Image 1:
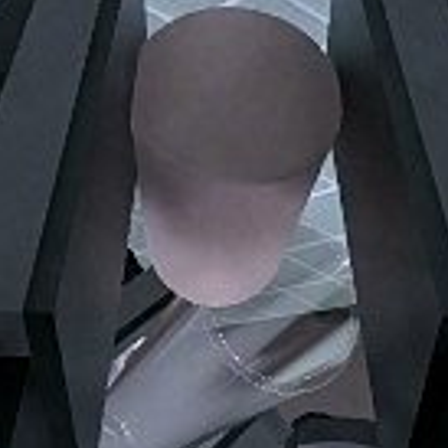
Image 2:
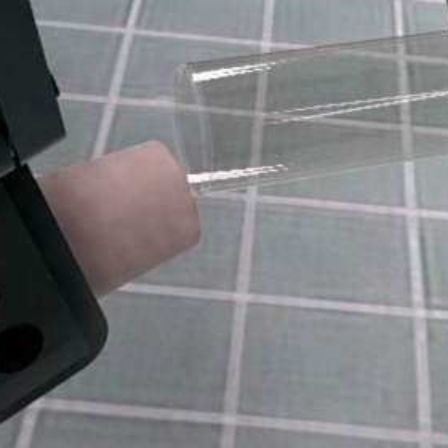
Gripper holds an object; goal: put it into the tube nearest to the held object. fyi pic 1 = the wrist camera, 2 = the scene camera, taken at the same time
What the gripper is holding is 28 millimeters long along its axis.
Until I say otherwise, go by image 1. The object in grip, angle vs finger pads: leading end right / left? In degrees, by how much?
left, 3.9 deg

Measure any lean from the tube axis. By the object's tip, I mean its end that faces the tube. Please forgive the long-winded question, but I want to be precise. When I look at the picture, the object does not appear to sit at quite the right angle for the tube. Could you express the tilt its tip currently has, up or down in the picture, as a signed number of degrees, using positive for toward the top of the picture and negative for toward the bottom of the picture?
-10.9°

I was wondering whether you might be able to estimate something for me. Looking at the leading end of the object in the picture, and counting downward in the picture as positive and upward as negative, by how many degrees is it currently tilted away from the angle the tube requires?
+10.9°

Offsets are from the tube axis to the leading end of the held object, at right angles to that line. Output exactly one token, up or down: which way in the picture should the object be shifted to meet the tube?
down

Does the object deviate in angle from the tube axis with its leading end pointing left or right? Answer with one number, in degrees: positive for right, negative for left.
8.4

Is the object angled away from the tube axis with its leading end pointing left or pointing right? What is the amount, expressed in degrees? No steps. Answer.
right, 8.4 deg

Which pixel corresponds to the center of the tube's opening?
[283, 292]

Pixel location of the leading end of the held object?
[215, 237]

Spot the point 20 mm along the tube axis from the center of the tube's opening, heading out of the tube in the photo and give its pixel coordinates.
[342, 240]

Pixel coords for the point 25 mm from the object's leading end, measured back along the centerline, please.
[233, 101]

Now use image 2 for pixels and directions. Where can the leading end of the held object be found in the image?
[177, 191]

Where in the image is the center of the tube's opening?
[186, 130]

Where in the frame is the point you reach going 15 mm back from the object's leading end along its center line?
[74, 235]

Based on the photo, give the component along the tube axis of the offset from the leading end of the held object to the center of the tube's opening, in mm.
4 mm

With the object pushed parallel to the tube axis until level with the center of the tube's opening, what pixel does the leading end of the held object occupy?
[203, 186]

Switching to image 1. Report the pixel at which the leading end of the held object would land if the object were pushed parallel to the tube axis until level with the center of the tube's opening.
[208, 246]

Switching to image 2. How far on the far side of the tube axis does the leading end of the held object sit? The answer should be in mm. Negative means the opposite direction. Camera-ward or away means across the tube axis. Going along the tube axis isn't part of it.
-6

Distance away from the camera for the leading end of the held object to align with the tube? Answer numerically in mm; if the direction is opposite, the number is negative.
6
